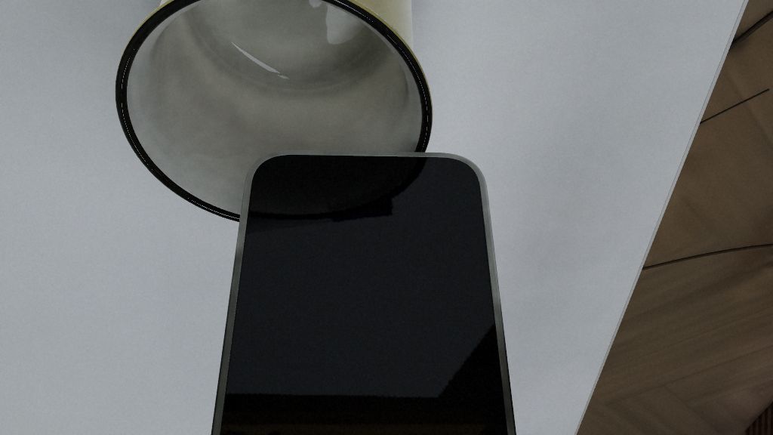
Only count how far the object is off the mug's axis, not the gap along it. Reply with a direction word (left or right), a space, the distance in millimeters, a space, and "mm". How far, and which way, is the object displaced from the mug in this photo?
right 29.0 mm

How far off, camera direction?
9.3 mm too far from the camera.

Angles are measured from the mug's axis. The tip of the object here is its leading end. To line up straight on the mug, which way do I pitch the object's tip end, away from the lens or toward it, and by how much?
Away from the lens, 7.9°

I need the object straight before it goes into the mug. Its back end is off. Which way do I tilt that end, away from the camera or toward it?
Toward the camera.

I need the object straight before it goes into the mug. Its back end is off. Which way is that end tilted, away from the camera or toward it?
Away from the camera.
